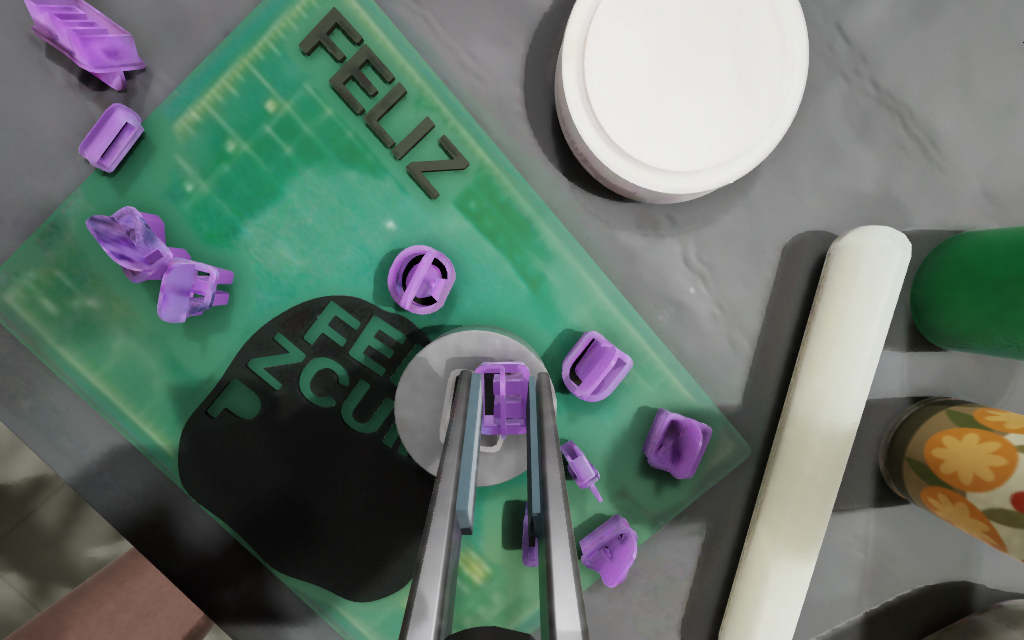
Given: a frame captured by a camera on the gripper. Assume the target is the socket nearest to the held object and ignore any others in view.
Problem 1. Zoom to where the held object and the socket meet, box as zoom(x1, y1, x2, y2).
zoom(380, 310, 610, 540)
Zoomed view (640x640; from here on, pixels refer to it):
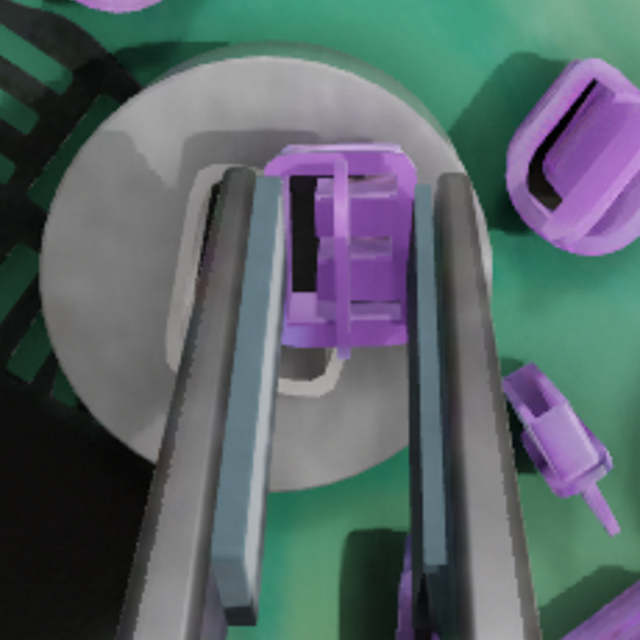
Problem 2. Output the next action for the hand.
Roll the held object 11 degrees clockwise, as seen from its rear end. Move the held object 10.5 mm left and 11.8 mm away from the camera. Then guide it straight in.
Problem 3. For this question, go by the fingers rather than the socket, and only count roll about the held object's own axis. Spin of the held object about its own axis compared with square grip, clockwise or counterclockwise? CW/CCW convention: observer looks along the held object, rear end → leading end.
counterclockwise
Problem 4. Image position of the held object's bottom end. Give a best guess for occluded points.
(344, 223)
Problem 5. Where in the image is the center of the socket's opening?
(266, 281)
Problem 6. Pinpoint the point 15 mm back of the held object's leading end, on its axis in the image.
(342, 260)
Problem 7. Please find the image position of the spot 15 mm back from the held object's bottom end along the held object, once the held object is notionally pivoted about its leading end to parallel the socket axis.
(344, 258)
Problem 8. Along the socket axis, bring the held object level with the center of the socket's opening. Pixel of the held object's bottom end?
(344, 215)
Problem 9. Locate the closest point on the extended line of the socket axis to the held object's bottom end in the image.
(264, 291)
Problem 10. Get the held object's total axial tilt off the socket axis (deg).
1
